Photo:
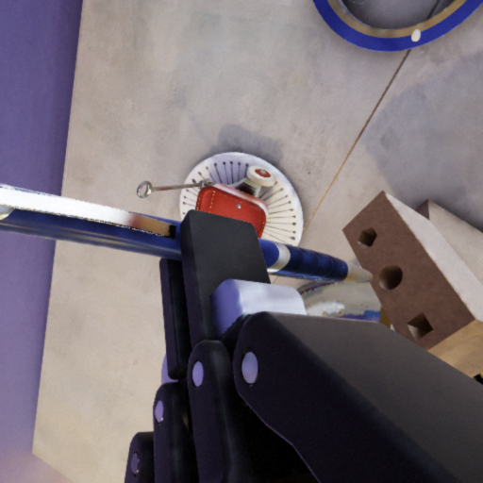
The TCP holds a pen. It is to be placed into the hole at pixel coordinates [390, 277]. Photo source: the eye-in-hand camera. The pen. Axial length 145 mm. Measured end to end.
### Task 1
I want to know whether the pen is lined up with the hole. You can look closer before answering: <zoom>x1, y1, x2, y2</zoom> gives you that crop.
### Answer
<zoom>253, 160, 483, 390</zoom>
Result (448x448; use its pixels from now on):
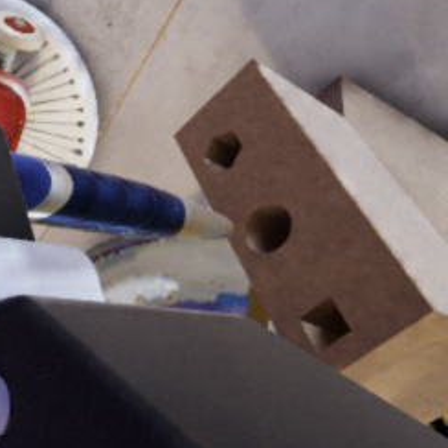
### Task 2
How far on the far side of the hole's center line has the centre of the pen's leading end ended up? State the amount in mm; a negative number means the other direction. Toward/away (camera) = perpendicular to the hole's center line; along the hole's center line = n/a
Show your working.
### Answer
Leading end at (227, 227), hole at (267, 228)
Gap along the axis ≈ 33.1 mm
Pushed straight in, it lands at (327, 273)
Its miss has a component of 73.2 px toward the camera
Scale that way ≈ 3.8 px/mm
Offset = 73.2 / 3.8 = 19.3 mm
Final answer: -19.3
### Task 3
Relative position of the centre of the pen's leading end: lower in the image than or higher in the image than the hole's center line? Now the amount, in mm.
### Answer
3.4 mm lower
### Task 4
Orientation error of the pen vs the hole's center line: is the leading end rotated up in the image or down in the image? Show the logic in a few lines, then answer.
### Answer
Leading end at (227, 227)
30 mm back along its center line: (108, 204)
If it were straight, that would be at (117, 175)
The difference has a component of 29.8 px down in the image
At about 5.72 px/mm, that's 29.8 / 5.72 = 5.2 mm
Its back end leans asin(5.2 / 30) = 10° that way, so its leading end points up in the image
Final answer: up
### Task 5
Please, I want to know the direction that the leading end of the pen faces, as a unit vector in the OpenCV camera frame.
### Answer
[0.86, 0.17, 0.48]
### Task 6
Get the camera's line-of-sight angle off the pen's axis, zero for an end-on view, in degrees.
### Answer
42
